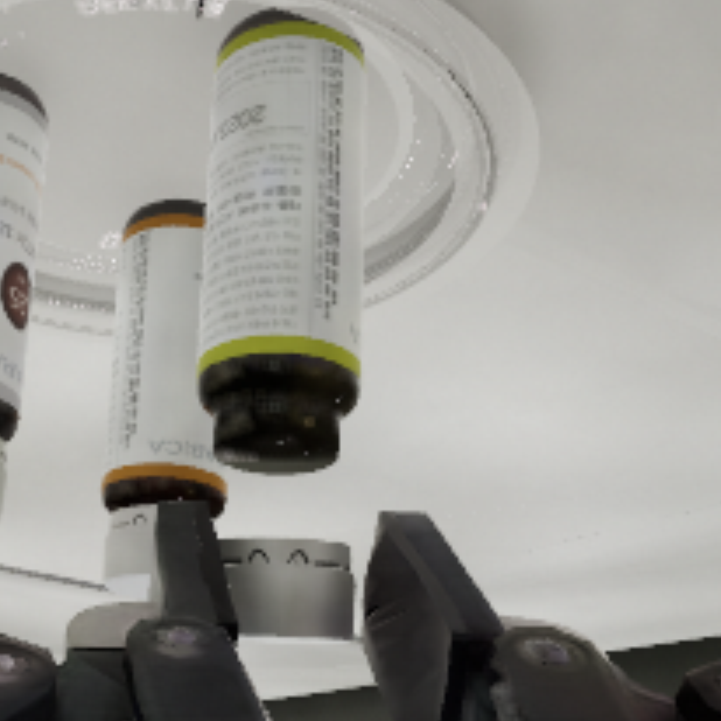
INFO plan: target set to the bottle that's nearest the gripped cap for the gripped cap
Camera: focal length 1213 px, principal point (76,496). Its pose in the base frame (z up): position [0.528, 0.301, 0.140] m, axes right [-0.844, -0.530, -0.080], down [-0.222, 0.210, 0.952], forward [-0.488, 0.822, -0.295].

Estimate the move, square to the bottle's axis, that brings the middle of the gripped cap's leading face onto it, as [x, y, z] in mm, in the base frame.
[0.4, 0.5, 0.0]
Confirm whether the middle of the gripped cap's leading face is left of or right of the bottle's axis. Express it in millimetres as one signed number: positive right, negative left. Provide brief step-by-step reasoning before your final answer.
Leading end at (276,544), bottle at (275,455)
Gap along the axis ≈ 13.6 mm
Pushed straight on, it lands at (279,454)
Its miss has a component of 4.3 px right
Scale that way ≈ 6.95 px/mm
Offset = 4.3 / 6.95 = 0.6 mm
Final answer: +0.6
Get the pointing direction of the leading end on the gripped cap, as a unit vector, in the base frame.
[0.12, -0.12, -0.99]
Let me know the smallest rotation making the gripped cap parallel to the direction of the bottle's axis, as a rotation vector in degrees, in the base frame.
[7, 7, 0]
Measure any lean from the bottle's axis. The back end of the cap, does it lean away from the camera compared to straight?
Yes
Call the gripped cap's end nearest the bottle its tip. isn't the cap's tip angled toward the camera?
yes
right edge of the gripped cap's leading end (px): (351,546)
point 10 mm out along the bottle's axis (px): (273,520)
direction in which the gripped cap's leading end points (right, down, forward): [0.04, -0.99, 0.14]
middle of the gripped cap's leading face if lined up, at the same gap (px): (272,544)
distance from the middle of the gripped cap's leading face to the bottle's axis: 0.6 mm
